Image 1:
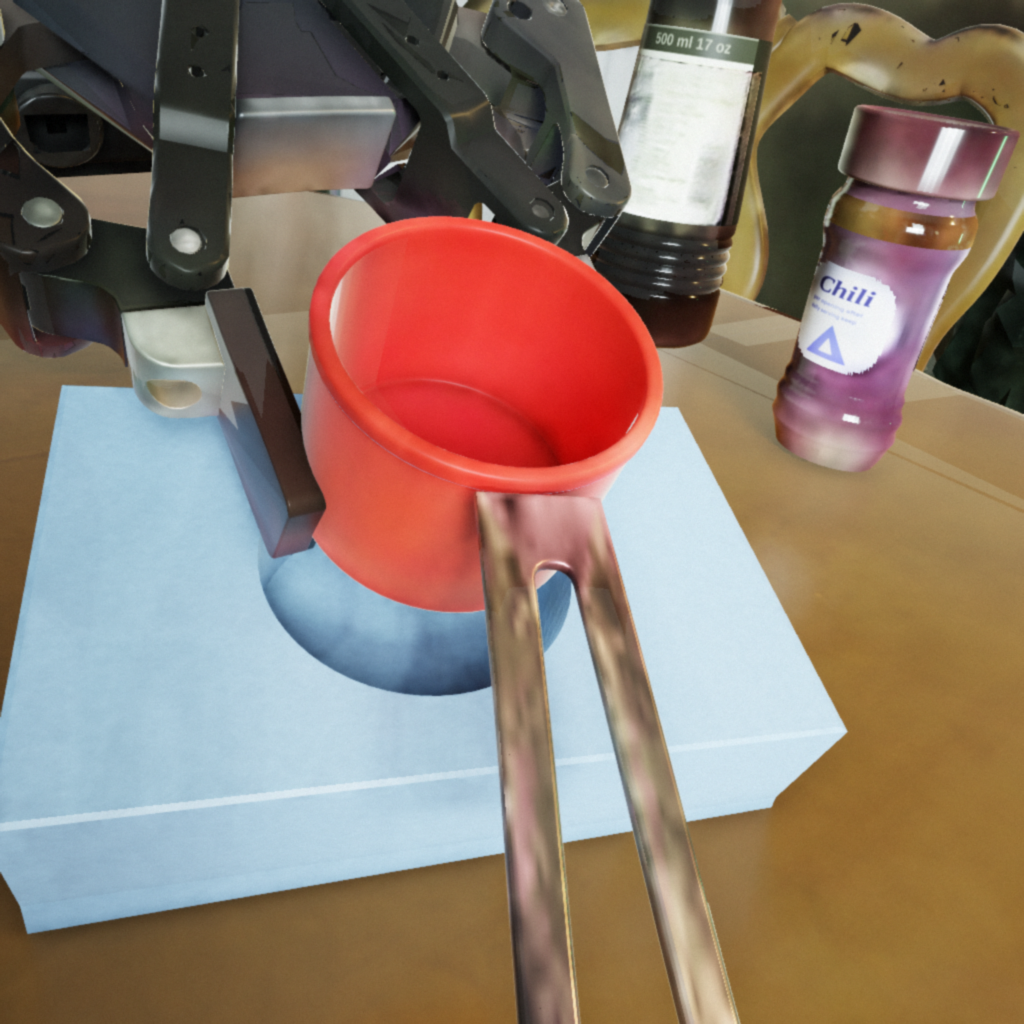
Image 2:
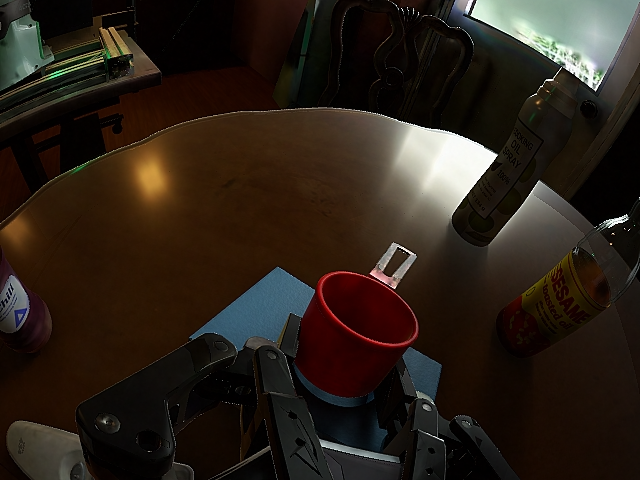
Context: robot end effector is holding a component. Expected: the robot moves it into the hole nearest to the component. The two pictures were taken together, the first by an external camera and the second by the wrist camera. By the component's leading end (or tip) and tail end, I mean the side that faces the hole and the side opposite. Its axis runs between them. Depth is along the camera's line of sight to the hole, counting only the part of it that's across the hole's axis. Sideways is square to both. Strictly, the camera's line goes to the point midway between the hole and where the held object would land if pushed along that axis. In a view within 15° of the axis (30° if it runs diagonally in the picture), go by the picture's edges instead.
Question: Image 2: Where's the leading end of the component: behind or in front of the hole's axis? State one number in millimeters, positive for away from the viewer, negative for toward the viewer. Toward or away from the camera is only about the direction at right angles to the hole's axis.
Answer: -7.6
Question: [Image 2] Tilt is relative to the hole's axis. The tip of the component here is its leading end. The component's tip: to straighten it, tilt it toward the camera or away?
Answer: Away, by 8.1°.
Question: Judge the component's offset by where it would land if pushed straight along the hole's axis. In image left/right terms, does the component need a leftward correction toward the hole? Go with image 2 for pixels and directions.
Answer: No
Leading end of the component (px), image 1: x=441, y=486
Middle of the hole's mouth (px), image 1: x=421, y=556
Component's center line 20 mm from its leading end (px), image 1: x=468, y=410
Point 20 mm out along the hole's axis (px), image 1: x=441, y=476
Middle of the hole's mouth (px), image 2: x=340, y=361
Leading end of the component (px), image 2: x=337, y=358
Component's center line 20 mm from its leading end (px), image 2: x=354, y=330
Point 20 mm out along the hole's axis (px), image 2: x=355, y=340
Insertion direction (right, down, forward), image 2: [-0.32, 0.79, 0.52]
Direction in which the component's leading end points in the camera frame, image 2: [-0.37, 0.84, 0.40]
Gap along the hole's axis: 9.9 mm
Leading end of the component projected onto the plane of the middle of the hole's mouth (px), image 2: x=330, y=367
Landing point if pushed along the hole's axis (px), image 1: x=431, y=524
